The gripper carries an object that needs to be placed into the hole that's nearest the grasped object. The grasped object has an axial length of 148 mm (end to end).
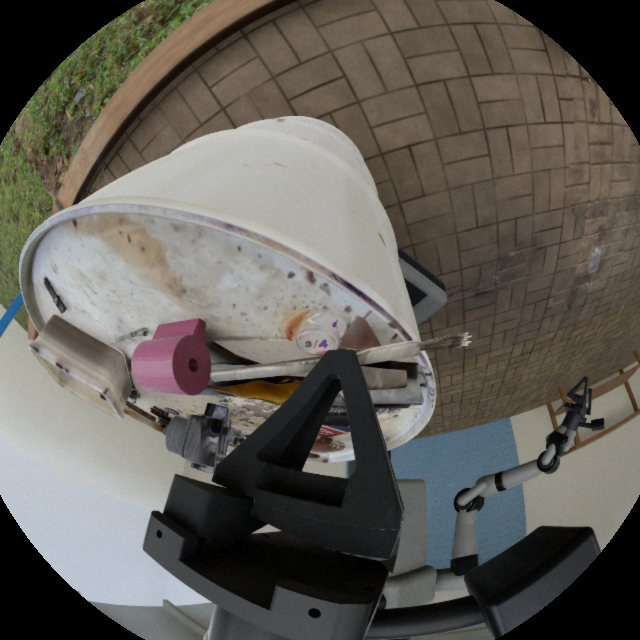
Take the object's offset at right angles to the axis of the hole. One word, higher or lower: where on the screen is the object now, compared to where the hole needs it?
lower
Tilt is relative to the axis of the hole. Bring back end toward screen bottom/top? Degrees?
Toward screen bottom, 3°
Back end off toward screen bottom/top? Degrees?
Toward screen top, 3°
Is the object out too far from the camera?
No
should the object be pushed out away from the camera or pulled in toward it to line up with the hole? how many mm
pushed out away from the camera, 3.3 mm
